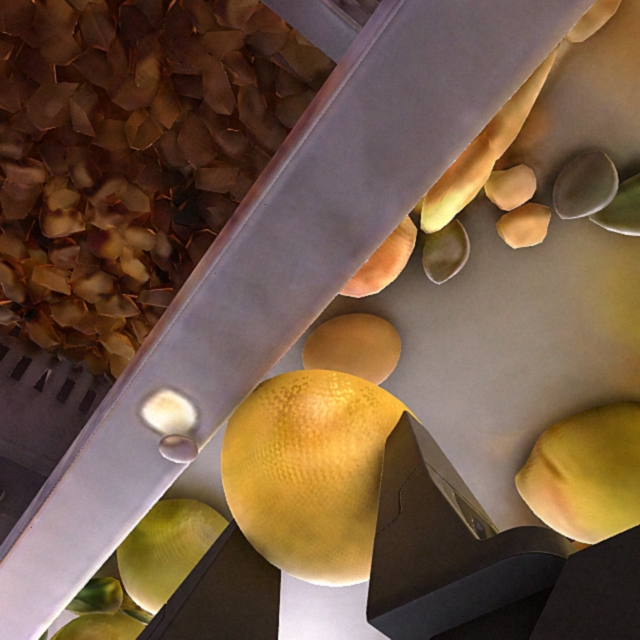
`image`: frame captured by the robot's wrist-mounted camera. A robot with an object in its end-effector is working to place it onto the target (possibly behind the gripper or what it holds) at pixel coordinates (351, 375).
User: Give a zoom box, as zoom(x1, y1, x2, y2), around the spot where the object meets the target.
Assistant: zoom(110, 260, 490, 640)
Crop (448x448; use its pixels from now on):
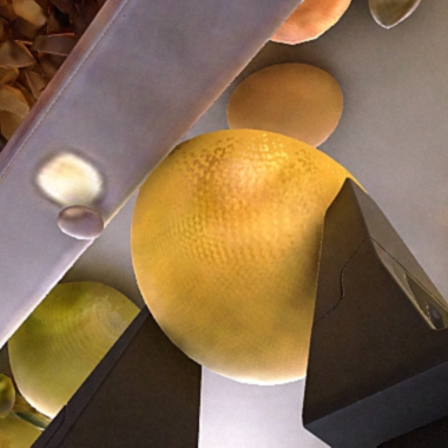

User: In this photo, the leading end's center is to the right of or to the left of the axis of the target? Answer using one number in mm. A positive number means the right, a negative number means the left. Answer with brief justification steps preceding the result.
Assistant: Leading end at (254, 241), target at (285, 135)
Gap along the axis ≈ 34.7 mm
Pushed straight on, it lands at (257, 146)
Its miss has a component of 28.2 px to the left
Scale that way ≈ 3.75 px/mm
Offset = 28.2 / 3.75 = 7.5 mm
=> -7.5

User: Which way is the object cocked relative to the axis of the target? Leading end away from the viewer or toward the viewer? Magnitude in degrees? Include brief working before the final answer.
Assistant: If it were straight, the object would be seen about 46° from end-on
It's seen about 40° from end-on
Its tail end leans 46 - 40 = 6° toward the viewer, so its leading end points away from the viewer
=> Away, 6°

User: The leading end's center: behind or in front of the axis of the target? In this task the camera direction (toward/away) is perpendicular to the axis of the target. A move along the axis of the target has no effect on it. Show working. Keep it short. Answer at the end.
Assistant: Leading end at (254, 241), target at (285, 135)
Gap along the axis ≈ 34.7 mm
Pushed straight on, it lands at (257, 146)
Its miss has a component of 10.6 px away from the viewer
Scale that way ≈ 2.94 px/mm
Offset = 10.6 / 2.94 = 3.6 mm
=> Behind

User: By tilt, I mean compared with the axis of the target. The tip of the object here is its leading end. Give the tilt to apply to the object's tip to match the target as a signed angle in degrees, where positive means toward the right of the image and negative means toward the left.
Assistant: -5°

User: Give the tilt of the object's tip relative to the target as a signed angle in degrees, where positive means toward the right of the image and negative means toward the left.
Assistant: +5°
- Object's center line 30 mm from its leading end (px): (239, 343)
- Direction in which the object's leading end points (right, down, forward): [0.11, -0.46, 0.88]
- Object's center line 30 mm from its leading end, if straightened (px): (252, 354)
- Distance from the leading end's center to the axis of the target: 8.3 mm
